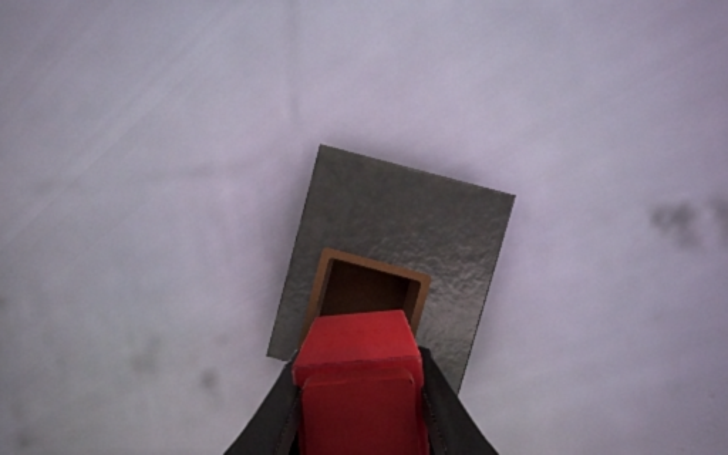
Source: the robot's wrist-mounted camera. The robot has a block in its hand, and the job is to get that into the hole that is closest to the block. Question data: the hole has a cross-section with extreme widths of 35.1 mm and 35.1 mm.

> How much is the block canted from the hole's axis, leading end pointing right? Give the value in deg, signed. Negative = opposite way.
-1
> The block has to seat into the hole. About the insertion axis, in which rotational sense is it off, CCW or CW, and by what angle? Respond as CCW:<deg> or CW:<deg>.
CCW:20
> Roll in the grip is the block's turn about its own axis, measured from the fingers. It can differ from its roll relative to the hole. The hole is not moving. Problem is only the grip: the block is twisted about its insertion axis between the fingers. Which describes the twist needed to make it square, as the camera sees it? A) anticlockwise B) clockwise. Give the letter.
B
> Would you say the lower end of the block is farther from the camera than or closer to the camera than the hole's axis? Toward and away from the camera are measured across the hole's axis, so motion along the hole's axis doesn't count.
farther
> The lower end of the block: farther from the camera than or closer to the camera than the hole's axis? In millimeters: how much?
13.2 mm farther
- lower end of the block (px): (362, 357)
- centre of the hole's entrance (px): (363, 314)
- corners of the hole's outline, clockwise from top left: (329, 256), (422, 281), (396, 371), (305, 347)
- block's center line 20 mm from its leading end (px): (362, 387)
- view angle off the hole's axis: 18 deg
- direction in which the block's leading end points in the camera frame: [0.00, -0.05, 1.00]
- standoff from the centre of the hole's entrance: 6.0 mm
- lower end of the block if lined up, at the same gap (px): (363, 320)
